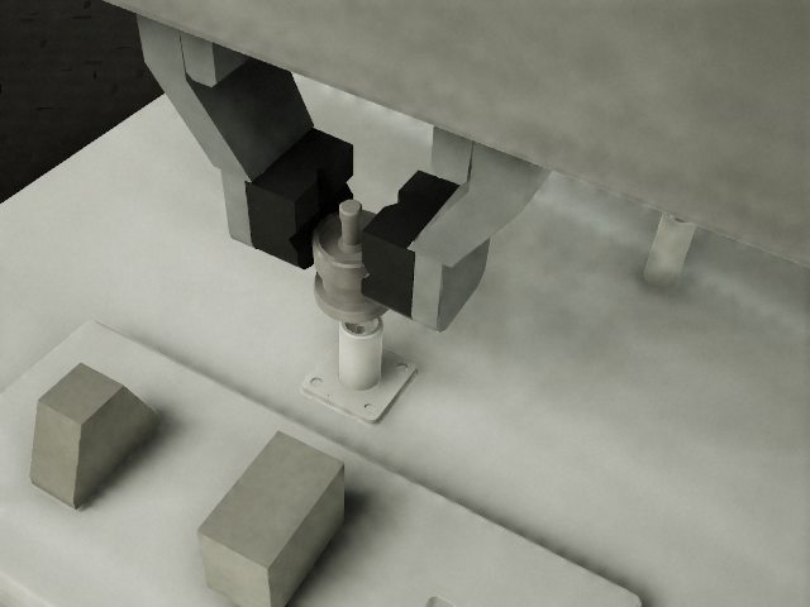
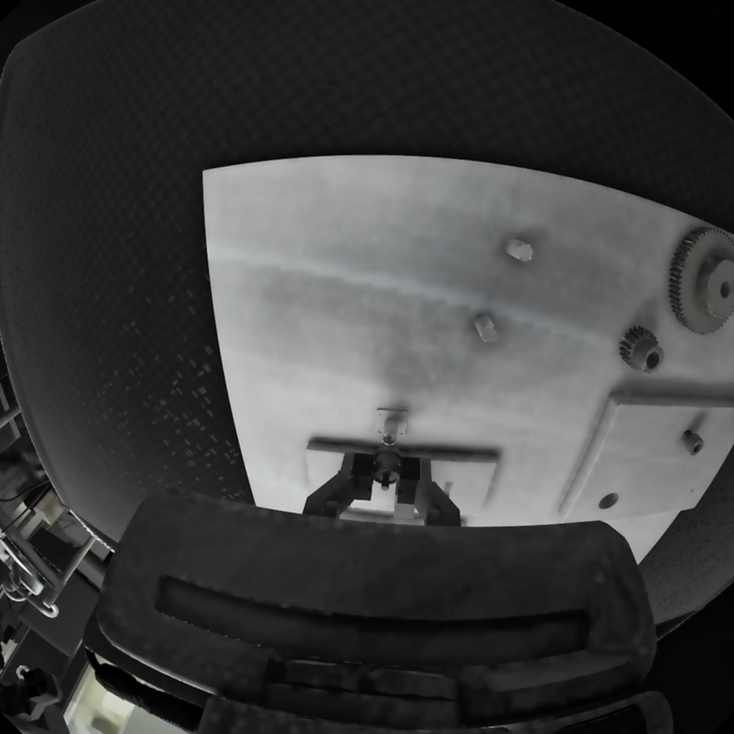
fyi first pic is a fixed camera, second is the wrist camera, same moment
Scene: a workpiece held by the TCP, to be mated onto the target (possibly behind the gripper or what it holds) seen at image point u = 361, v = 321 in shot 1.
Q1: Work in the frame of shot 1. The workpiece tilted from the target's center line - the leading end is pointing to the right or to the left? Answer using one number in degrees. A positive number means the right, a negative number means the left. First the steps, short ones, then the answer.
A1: Leading end at (355, 292)
20 mm back along its center line: (351, 214)
If it were straight, that would be at (357, 205)
The difference has a component of 6.2 px to the left
At about 6.1 px/mm, that's 6.2 / 6.1 = 1.0 mm
Its rear end leans asin(1.0 / 20) = 3° that way, so its leading end points to the right
Answer: +3
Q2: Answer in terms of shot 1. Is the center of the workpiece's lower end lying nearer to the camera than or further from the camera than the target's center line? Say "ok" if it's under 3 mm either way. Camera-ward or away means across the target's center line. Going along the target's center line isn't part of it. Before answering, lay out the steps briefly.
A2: Shot 1: leading end at (355, 292), target at (361, 321)
Shot 2: leading end at (388, 454), target at (389, 439)
Let g be the gap along the axis, d the offset away from shot 1's camera, and s the offset to the right in shot 1
s ≈ -1.2 mm
In shot 1 it looks 5.2 mm out along the axis: 0.7 g + 0.71 d = 5.2
In shot 2 it looks 7.8 mm out along the axis: 0.62 g - 0.66 d - 0.42 s = 7.8
Solving: g = 9.5 mm, d = -2.1 mm
Answer: ok
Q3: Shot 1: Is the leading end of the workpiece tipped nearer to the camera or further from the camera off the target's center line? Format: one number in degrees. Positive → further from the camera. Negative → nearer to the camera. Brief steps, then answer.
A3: If it were straight, the workpiece would be seen about 46° from end-on
It's seen about 40° from end-on
Its rear end leans 46 - 40 = 6° nearer to the camera, so its leading end points further from the camera
Answer: +6
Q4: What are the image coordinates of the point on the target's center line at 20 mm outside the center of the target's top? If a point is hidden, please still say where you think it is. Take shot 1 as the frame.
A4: (363, 241)
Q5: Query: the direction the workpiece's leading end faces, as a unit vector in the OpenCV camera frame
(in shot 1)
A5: [0.00, 0.63, 0.78]
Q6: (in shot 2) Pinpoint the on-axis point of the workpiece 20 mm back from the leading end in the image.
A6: (385, 485)
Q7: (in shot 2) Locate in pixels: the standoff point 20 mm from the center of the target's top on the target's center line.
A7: (386, 465)
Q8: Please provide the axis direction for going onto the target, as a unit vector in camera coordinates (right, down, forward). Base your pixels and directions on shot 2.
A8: [0.12, -0.44, 0.89]
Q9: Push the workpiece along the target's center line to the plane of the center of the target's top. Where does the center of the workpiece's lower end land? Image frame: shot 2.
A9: (389, 443)
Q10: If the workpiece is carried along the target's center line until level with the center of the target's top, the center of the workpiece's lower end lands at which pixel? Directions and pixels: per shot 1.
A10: (354, 329)
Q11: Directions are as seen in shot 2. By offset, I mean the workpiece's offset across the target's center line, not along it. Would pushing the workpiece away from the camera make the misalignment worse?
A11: Yes
